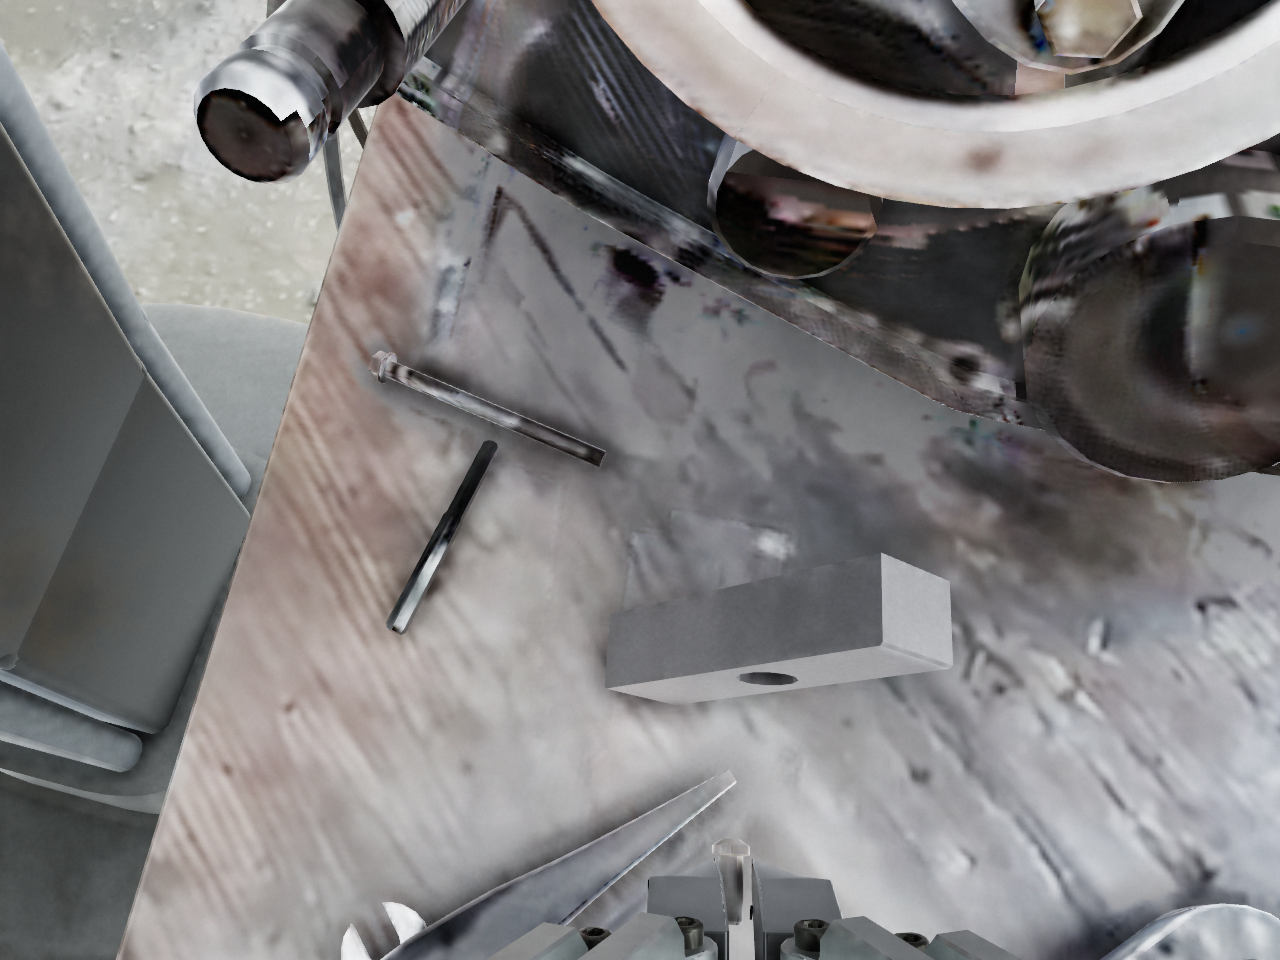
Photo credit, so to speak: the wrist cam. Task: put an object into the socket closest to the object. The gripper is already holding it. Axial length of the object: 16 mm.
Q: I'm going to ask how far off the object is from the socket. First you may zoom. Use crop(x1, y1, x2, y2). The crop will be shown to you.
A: crop(560, 590, 930, 960)
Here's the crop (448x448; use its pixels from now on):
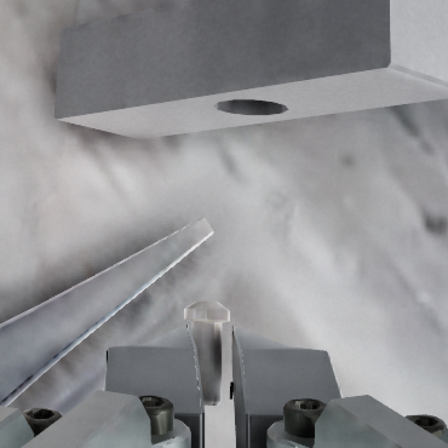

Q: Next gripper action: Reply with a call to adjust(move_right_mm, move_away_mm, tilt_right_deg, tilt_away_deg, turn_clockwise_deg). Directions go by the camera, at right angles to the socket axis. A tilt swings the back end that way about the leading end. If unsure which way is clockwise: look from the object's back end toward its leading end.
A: adjust(6.6, 2.7, -1, -1, 0)
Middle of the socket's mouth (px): (250, 107)
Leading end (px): (206, 301)
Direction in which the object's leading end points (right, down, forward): [0.04, -0.93, 0.36]
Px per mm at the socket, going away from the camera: 1.2
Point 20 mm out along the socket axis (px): (248, 224)
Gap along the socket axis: 33.1 mm
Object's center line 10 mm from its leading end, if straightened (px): (204, 366)
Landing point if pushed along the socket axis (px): (213, 102)
